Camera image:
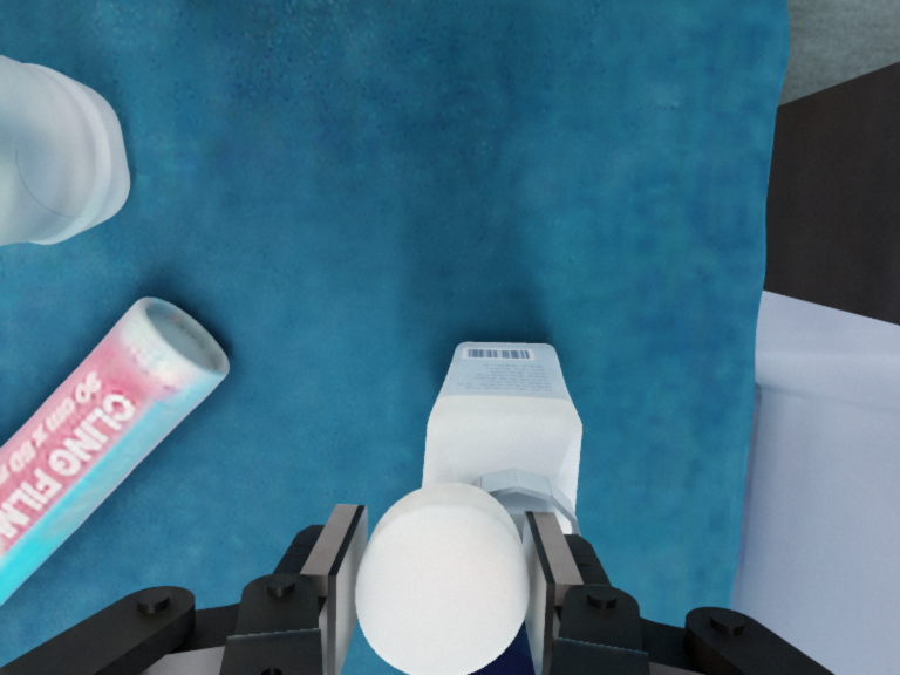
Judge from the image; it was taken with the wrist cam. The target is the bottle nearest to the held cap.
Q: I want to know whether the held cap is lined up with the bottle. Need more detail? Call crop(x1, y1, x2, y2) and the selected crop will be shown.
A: crop(150, 175, 650, 675)
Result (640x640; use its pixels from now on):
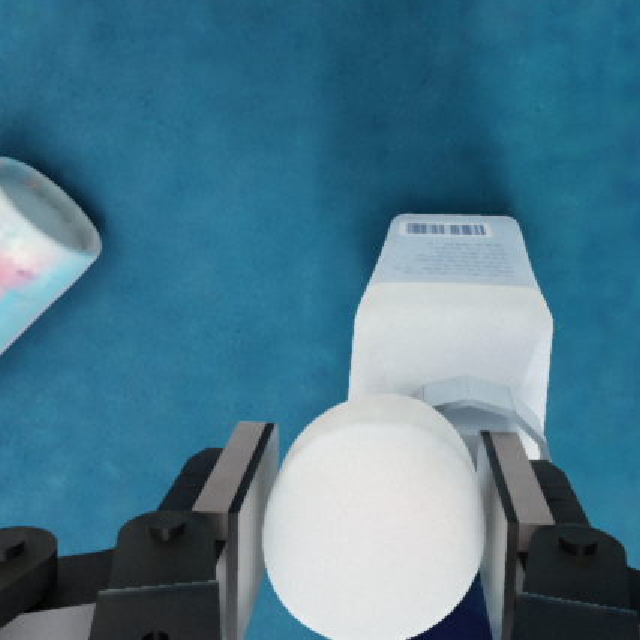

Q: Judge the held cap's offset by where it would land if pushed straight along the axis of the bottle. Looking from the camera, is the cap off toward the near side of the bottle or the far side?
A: Near side

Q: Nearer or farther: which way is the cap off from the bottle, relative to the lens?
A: Nearer

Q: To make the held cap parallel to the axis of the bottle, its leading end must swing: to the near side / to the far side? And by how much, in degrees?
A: 9.9 deg to the near side

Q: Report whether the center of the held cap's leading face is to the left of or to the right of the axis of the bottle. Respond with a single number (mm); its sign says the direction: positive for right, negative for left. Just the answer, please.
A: -15.7

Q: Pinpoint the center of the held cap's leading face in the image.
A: [376, 496]

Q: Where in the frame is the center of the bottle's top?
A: [465, 483]

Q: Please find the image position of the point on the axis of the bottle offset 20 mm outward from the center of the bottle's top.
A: [472, 547]

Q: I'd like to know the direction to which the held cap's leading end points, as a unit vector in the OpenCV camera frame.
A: [0.02, -0.01, 1.00]

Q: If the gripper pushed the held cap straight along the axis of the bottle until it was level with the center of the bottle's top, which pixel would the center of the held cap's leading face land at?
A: [378, 479]

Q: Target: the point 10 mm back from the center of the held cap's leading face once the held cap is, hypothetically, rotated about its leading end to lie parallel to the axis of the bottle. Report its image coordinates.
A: [373, 529]
